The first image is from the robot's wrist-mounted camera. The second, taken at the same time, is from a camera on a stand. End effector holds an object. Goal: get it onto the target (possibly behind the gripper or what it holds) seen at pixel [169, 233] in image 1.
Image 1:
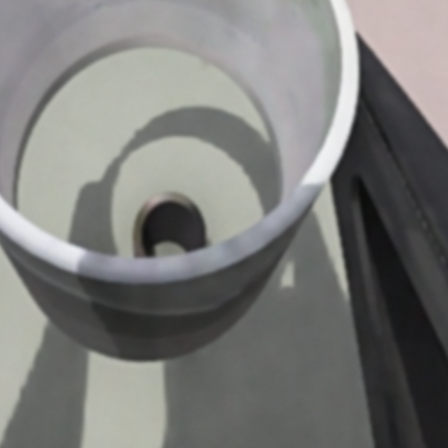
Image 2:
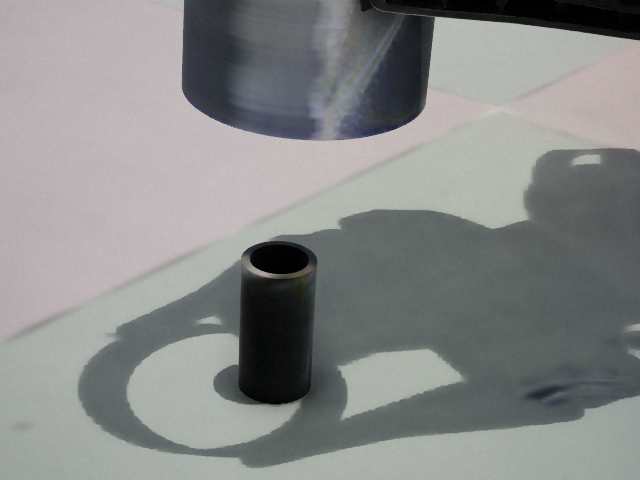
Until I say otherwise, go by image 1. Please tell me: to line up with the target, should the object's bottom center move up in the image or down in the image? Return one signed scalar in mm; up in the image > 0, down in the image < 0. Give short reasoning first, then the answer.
Bottom at (149, 173), target at (169, 233)
Gap along the axis ≈ 44.6 mm
Pushed straight on, it lands at (149, 241)
Its miss has a component of 8.4 px down in the image
Scale that way ≈ 4.96 px/mm
Offset = 8.4 / 4.96 = 1.7 mm
So: 1.7

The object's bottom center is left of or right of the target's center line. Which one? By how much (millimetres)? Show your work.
Bottom at (149, 173), target at (169, 233)
Gap along the axis ≈ 44.6 mm
Pushed straight on, it lands at (149, 241)
Its miss has a component of 19.7 px left
Scale that way ≈ 4.13 px/mm
Offset = 19.7 / 4.13 = 4.8 mm
So: left, 4.8 mm

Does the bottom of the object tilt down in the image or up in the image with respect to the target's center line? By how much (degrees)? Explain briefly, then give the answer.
Bottom at (149, 173)
50 mm back along its center line: (150, 52)
If it were straight, that would be at (148, 44)
The difference has a component of 8.6 px down in the image
At about 6.84 px/mm, that's 8.6 / 6.84 = 1.3 mm
Its rear end leans asin(1.3 / 50) = 1° that way, so its bottom points up in the image
So: up, 1°
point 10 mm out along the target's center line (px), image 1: (170, 220)
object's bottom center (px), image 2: (304, 90)
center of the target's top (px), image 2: (279, 258)
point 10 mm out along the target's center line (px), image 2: (280, 221)
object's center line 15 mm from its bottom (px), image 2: (308, 26)
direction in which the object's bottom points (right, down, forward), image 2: [-0.07, 0.88, 0.47]
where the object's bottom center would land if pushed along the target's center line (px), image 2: (295, 265)
